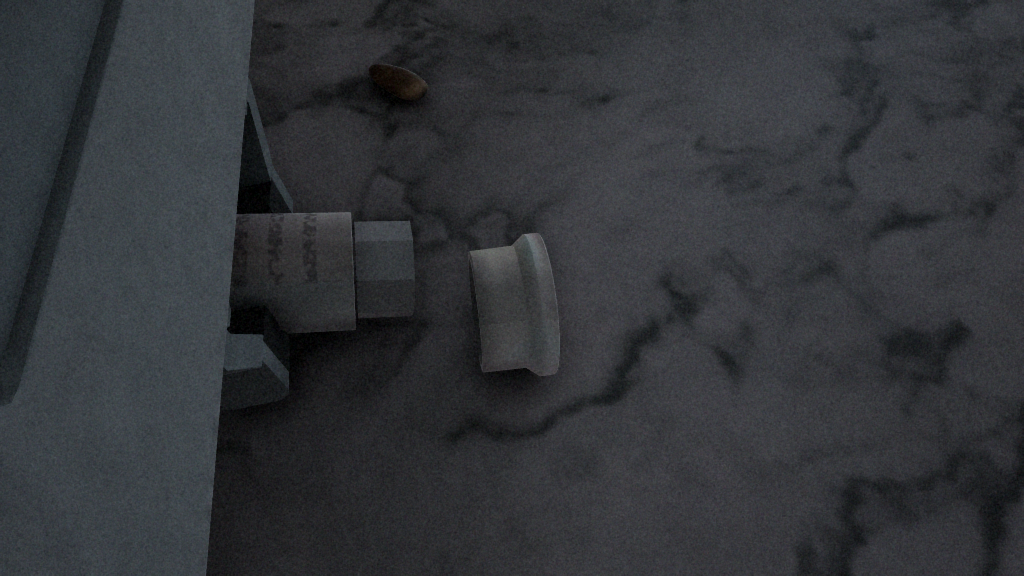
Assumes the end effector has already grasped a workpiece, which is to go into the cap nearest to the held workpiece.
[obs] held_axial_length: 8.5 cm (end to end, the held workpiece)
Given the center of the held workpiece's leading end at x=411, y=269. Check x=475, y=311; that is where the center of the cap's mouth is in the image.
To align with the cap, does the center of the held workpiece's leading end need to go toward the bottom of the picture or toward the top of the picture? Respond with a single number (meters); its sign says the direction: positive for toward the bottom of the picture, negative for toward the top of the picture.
0.0121

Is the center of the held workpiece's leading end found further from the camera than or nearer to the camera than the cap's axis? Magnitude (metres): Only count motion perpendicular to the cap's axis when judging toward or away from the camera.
Unclear from this view: probably between 0.0000 m and 0.0170 m further. I'd look again from closer, or from another side.

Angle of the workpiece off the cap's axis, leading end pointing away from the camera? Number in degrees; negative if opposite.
6.7

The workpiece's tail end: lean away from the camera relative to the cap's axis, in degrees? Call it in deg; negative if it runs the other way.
-6.7

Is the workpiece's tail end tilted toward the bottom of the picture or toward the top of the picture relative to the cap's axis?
up

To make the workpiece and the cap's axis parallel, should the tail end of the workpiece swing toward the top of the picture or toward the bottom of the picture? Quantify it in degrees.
down, 4.2°

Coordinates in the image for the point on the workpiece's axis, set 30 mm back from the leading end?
x=284, y=273

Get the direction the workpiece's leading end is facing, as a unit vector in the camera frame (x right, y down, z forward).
[0.97, -0.04, 0.22]

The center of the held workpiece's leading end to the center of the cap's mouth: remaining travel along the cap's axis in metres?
0.0141 m

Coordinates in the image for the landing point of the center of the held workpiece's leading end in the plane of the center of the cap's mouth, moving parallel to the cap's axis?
x=467, y=262
